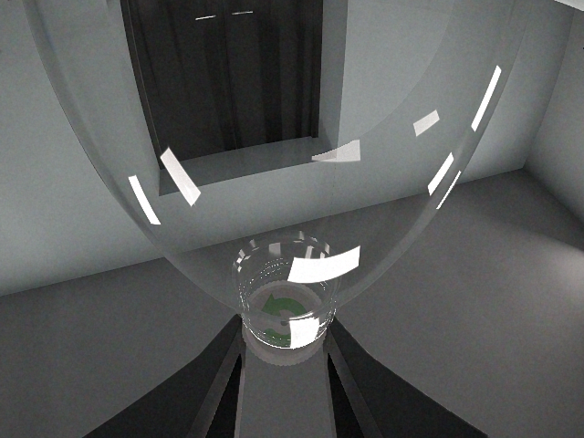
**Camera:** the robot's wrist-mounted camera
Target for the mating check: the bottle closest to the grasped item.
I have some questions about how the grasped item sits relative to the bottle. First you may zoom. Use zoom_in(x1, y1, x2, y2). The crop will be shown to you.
zoom_in(210, 240, 370, 400)
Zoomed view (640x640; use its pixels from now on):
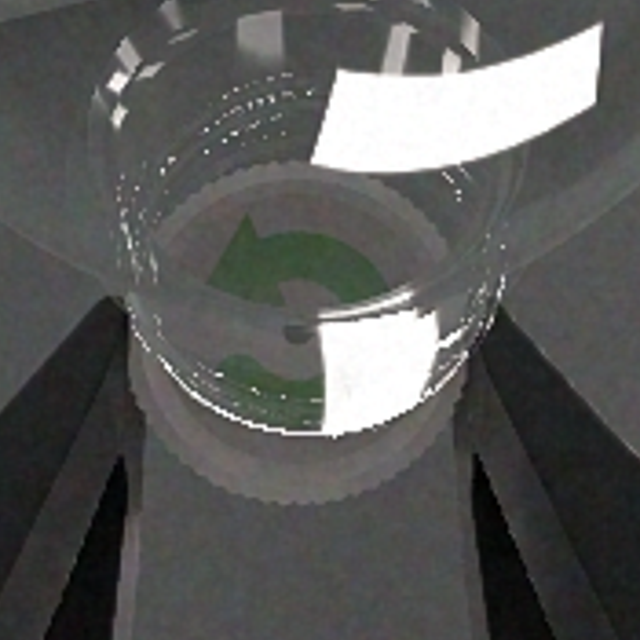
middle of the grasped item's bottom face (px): x=297, y=333
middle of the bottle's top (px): x=312, y=275
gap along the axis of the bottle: 13.9 mm
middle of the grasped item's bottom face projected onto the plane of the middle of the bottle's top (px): x=292, y=258
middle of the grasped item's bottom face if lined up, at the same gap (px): x=315, y=348

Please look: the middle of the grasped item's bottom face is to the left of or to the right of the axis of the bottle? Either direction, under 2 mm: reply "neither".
neither

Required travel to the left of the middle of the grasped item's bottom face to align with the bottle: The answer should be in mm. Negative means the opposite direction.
-1.5

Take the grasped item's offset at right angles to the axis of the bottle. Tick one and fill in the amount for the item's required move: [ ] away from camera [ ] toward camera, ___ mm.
Toward camera, 1.6 mm

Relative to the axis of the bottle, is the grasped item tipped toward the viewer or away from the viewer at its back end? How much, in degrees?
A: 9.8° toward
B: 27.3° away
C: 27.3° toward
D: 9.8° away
B

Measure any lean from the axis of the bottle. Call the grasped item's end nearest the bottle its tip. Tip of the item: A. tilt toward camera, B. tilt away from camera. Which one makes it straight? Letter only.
B
